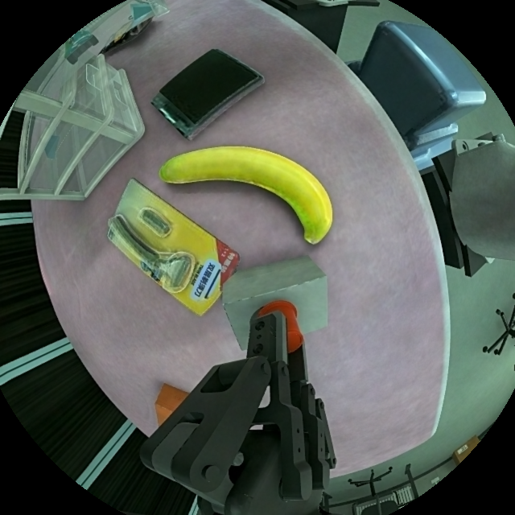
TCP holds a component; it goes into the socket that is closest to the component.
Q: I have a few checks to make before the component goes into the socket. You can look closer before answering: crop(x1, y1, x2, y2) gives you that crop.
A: crop(220, 250, 320, 350)
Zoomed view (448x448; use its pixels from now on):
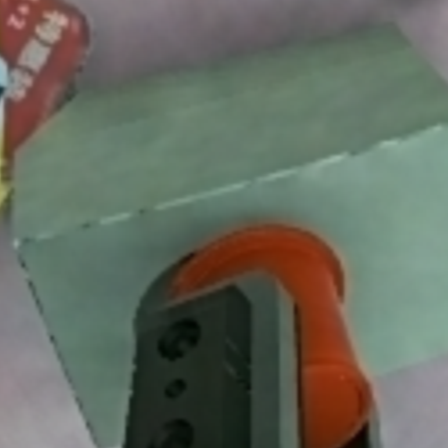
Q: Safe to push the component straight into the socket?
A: Not yet. Shift the component 5 mm left and 6 mm to the far side. Then push it straight in.
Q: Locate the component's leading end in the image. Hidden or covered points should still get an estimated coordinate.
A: [254, 298]
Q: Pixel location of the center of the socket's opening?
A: [230, 319]
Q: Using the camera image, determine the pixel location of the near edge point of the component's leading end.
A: [232, 229]
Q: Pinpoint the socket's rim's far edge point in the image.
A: [252, 381]
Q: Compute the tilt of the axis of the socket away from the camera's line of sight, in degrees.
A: 43.1°
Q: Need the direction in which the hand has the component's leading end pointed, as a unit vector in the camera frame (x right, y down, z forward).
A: [-0.17, -0.38, 0.91]
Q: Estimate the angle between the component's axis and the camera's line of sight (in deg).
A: 42.3°
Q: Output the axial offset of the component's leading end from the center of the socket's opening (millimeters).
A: 3 mm
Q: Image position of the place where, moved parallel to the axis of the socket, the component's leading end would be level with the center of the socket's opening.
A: [250, 286]
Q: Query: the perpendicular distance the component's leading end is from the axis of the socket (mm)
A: 8 mm
